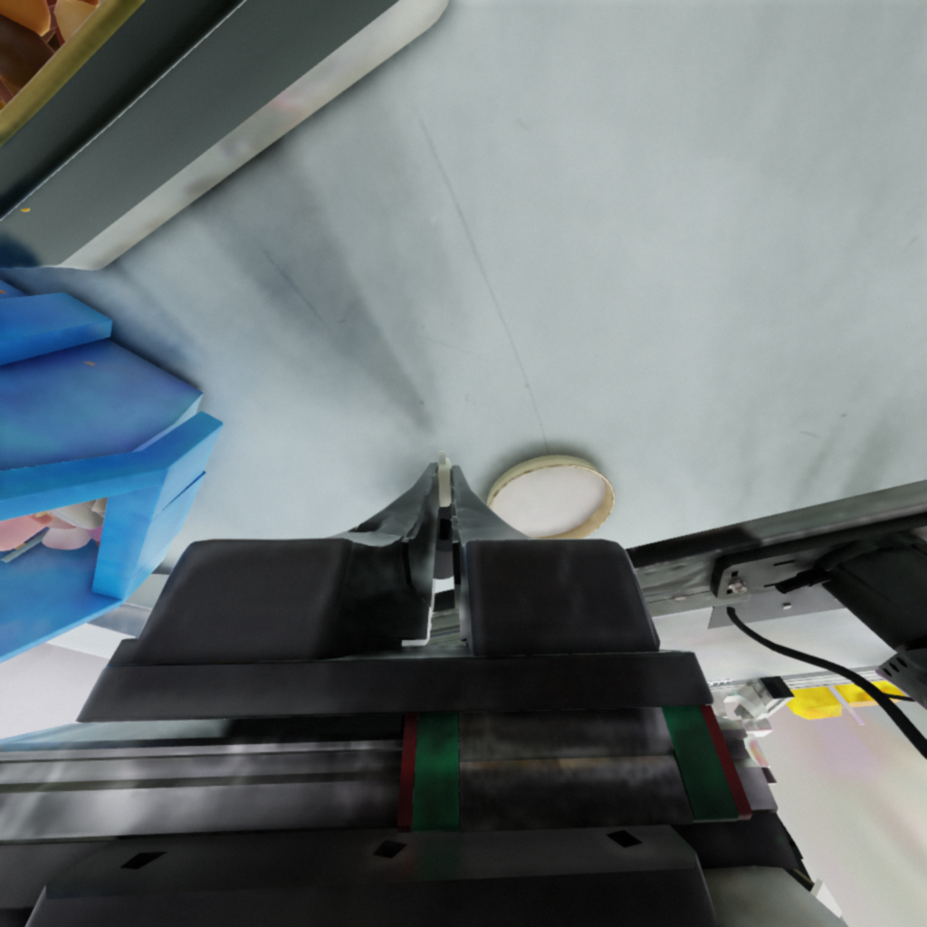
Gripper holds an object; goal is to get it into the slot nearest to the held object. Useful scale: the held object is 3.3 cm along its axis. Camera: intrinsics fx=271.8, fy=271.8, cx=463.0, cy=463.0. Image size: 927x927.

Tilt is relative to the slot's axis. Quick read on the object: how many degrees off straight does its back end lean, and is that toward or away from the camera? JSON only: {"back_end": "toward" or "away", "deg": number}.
{"back_end": "away", "deg": 8}
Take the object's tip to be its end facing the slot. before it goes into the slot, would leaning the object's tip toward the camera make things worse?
yes
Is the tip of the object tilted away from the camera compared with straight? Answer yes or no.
no
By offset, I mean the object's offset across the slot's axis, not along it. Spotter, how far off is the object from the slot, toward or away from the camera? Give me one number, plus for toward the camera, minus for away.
-1 mm
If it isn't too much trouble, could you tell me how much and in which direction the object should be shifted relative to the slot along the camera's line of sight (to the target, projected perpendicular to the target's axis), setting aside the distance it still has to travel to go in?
1 mm toward the camera
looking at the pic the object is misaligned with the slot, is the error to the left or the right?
to the left
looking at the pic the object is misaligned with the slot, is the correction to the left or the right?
to the right
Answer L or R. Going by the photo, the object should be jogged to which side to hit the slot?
R
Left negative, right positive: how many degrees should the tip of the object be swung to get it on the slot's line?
-10°
